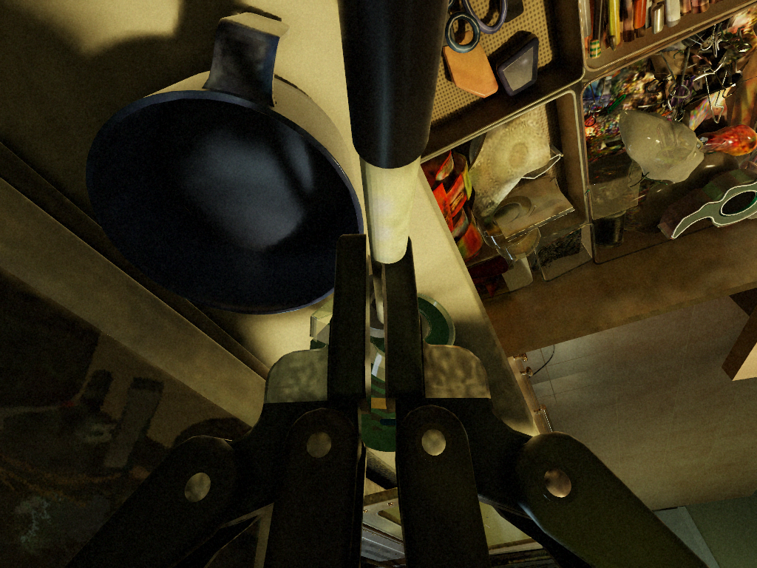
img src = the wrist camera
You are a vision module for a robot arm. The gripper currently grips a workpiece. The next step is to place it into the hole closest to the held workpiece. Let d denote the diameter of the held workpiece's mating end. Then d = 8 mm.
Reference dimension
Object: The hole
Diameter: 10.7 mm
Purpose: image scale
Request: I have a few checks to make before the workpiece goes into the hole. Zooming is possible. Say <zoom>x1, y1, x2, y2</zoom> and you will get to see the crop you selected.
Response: <zoom>340, 270, 440, 370</zoom>
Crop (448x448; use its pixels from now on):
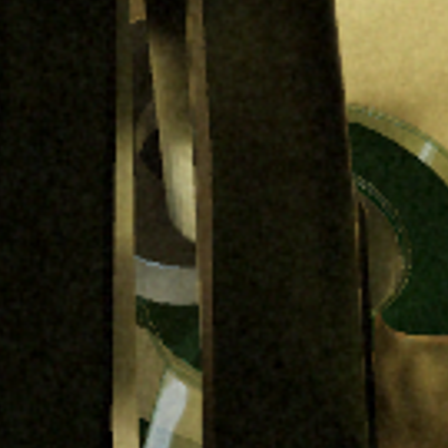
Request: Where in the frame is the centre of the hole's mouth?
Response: (188,136)
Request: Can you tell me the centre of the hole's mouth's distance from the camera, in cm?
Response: 16.6 cm
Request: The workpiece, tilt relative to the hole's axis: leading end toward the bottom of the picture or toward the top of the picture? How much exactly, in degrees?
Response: Hard to tell from this view: somewhere between 24° up and 28° down. I'd look again from closer, or from another side.
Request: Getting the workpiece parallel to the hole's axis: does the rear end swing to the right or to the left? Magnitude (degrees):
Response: Unclear from this view: probably between 18° left and 34° right. I'd look again from closer, or from another side.
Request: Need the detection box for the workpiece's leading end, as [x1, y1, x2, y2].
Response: [167, 165, 250, 246]
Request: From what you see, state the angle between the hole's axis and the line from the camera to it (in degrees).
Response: 11°
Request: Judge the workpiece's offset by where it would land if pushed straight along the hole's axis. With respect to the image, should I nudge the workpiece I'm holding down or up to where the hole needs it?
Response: up
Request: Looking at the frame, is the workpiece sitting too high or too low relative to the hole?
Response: Too low
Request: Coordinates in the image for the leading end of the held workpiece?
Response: (209,205)
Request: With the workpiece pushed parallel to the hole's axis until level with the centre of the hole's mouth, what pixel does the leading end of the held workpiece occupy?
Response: (206,216)
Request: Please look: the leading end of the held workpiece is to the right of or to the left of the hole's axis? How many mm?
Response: Right, 1.8 mm
